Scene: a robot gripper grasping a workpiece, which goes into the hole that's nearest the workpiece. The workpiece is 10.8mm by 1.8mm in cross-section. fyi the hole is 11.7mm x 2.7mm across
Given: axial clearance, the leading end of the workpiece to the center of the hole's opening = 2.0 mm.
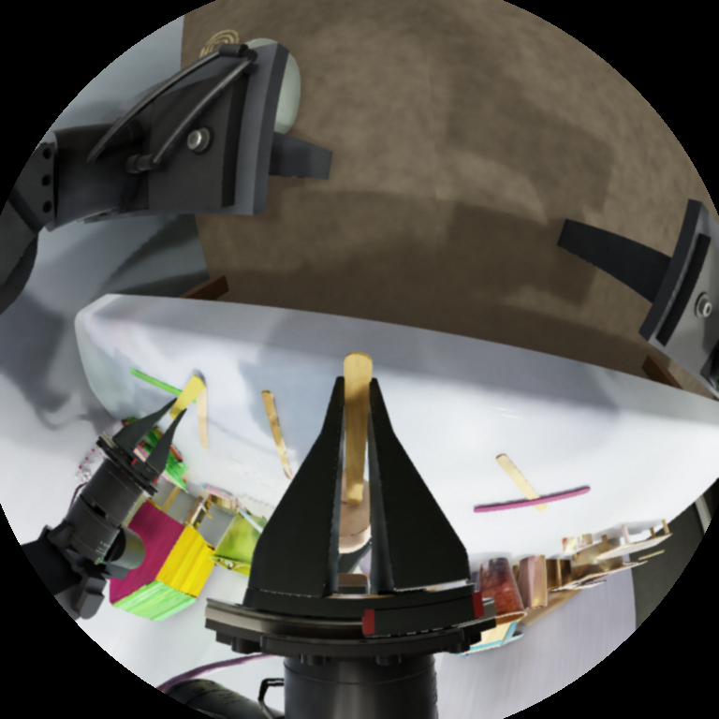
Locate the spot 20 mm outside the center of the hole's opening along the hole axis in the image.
(342, 491)
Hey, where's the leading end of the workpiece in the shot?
(354, 504)
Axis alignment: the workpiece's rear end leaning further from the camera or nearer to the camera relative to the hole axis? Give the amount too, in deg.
0°
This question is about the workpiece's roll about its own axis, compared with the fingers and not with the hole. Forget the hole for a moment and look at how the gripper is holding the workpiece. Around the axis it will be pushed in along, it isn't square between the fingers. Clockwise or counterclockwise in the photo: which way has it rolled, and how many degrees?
clockwise, 11 degrees
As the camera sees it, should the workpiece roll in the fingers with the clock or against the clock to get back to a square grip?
against the clock
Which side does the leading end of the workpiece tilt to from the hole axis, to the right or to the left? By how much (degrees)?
right, 1°
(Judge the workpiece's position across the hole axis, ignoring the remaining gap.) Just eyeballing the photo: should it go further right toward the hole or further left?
It should go further left.
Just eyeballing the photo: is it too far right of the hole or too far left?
It's too far right.
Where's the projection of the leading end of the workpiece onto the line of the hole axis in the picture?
(342, 501)
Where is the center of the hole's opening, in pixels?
(342, 502)
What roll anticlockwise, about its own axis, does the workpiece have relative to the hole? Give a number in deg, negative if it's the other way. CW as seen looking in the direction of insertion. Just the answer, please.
5
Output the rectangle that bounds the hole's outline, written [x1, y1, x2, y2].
[335, 499, 350, 506]
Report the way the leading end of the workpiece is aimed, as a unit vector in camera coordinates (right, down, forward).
[-0.03, 0.81, 0.59]
